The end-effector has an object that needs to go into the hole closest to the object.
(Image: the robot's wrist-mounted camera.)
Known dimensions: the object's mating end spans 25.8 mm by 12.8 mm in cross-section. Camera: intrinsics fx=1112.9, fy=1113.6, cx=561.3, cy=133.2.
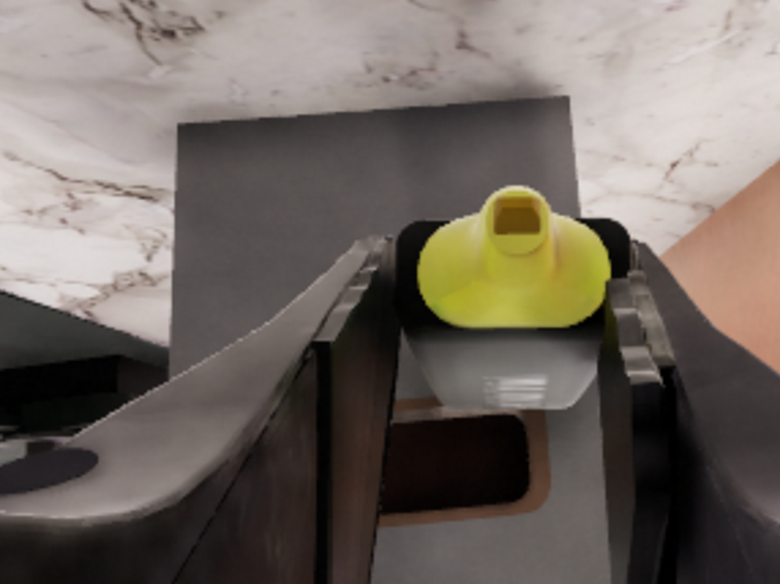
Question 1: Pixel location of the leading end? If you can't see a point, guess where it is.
(508, 375)

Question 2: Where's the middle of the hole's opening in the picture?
(441, 457)

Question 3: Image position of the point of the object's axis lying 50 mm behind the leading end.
(512, 315)

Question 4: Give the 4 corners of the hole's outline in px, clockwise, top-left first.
(353, 415), (524, 399), (532, 501), (355, 518)

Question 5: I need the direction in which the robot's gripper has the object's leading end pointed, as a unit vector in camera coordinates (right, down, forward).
[-0.05, 0.37, 0.93]

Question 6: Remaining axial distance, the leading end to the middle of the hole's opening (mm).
Can't tell exactly when looking along the axis: probably 0 to 10 mm. A look from the side would settle it.

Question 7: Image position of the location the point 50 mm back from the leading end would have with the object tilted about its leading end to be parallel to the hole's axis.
(503, 317)

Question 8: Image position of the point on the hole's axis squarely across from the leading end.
(441, 456)

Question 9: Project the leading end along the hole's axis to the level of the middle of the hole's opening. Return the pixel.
(508, 377)

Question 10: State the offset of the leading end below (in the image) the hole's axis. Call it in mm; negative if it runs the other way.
-13.9

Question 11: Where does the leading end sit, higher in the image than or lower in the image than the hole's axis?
higher

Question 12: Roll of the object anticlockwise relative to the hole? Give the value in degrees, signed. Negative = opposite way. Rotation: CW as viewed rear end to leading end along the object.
-3.8

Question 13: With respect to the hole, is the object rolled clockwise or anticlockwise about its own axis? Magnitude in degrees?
clockwise, 3.8 degrees

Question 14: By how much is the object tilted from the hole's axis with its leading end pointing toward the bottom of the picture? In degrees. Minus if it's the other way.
0.3

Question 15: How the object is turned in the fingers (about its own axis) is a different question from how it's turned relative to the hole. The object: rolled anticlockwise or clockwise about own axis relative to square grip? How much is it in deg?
anticlockwise, 1.4 degrees

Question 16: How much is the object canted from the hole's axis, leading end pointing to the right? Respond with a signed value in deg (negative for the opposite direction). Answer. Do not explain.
-1.4
